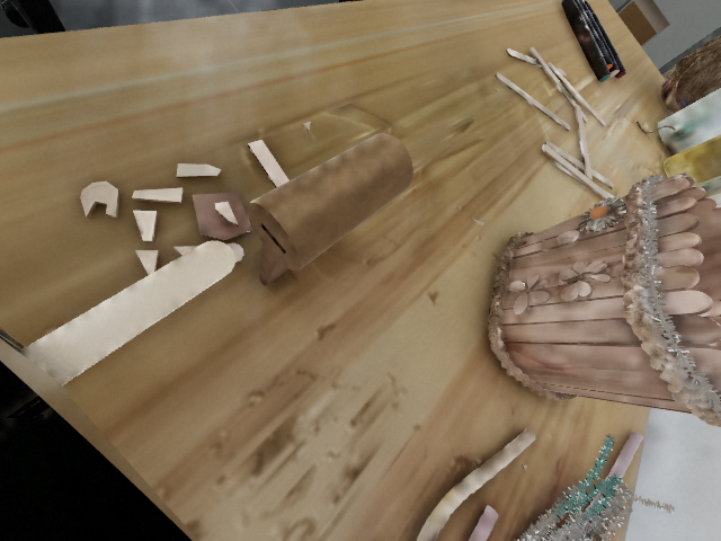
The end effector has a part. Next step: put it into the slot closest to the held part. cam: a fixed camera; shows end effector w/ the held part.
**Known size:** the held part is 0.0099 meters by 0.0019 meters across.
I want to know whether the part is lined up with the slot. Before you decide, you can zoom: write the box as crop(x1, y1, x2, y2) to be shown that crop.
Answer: crop(80, 130, 340, 390)
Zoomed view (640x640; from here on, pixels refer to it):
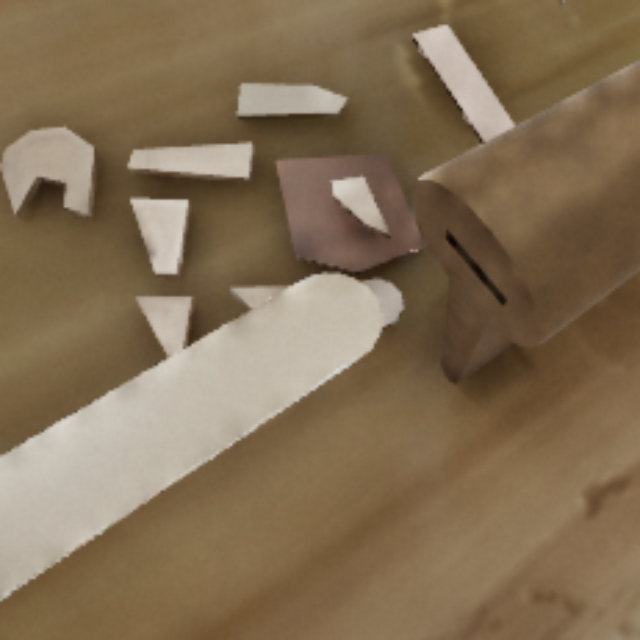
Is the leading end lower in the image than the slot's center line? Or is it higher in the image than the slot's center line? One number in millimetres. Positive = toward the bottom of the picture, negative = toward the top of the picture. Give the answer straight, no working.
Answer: -4
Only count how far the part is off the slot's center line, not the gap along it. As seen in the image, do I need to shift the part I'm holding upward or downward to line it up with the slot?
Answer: downward
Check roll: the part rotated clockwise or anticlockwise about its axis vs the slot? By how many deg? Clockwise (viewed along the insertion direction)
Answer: clockwise, 10 degrees
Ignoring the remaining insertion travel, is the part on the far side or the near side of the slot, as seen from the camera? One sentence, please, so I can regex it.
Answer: It is on the far side.
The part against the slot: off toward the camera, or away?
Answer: away
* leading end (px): (372, 294)
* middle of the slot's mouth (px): (475, 268)
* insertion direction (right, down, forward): [0.66, -0.58, 0.47]
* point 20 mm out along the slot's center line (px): (317, 370)
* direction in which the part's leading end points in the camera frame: [0.66, -0.59, 0.46]
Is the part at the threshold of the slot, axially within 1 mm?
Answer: no
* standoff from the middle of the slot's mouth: 11 mm
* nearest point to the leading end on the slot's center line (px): (396, 319)
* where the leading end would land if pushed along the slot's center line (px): (453, 245)
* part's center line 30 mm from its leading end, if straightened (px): (72, 476)
